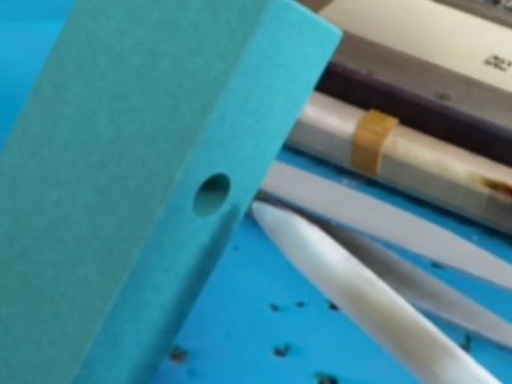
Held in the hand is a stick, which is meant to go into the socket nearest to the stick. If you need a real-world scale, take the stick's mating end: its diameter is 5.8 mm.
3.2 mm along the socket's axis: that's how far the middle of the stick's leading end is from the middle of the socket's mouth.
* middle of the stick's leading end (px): (257, 203)
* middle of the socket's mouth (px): (211, 195)
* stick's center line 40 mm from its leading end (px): (458, 381)
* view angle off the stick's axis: 50.3°
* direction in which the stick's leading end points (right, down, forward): [-0.66, -0.58, 0.47]
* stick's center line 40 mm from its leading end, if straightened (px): (492, 366)
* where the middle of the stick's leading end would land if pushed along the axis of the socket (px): (240, 191)
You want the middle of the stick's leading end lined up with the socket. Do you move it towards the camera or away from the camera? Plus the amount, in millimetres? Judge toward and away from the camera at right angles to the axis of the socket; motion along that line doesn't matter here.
towards, 5 mm
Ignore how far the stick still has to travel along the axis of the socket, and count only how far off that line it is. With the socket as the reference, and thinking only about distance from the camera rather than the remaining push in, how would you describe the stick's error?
Further from the camera than the target
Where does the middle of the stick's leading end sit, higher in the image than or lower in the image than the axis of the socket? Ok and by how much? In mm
higher, 3 mm
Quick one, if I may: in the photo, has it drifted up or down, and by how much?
Up, 3 mm
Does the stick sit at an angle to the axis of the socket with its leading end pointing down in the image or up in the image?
up
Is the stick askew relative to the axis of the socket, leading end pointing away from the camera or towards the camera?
away
